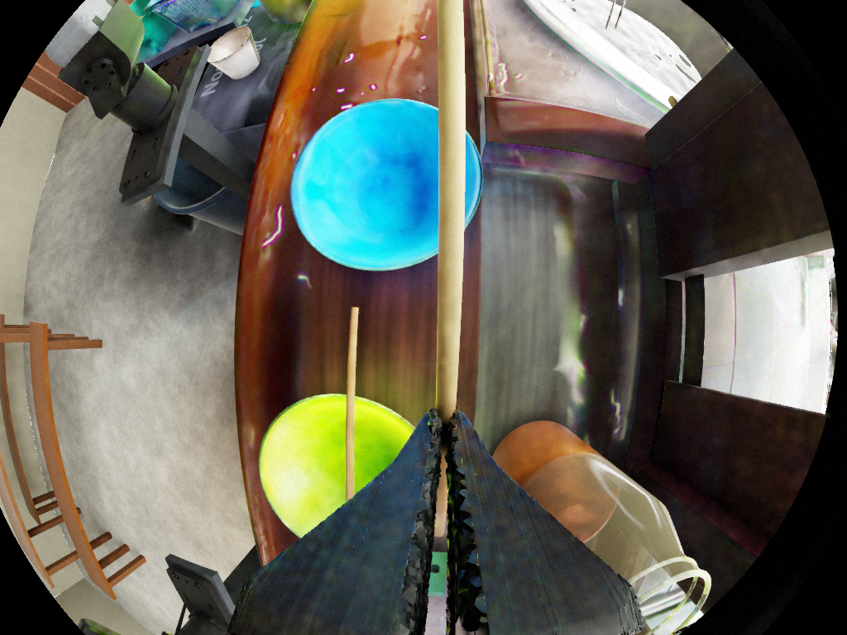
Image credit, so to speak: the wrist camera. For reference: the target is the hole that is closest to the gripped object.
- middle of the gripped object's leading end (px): (438, 531)
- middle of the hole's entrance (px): (435, 568)
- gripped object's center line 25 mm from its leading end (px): (439, 518)
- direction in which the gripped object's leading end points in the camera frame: [0.02, 0.83, 0.56]

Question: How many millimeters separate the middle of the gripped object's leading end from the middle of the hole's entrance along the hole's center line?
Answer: Unclear at this size: probably 68 to 97 mm. A closer look would help.
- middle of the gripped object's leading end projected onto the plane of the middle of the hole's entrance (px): (433, 571)

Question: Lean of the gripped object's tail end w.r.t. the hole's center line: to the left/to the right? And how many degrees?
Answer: 0.7 deg left

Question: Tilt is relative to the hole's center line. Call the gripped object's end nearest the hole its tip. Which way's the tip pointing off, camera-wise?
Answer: Away from the camera.

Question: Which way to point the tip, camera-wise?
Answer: Toward the camera.
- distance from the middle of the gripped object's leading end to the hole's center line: 3.1 mm
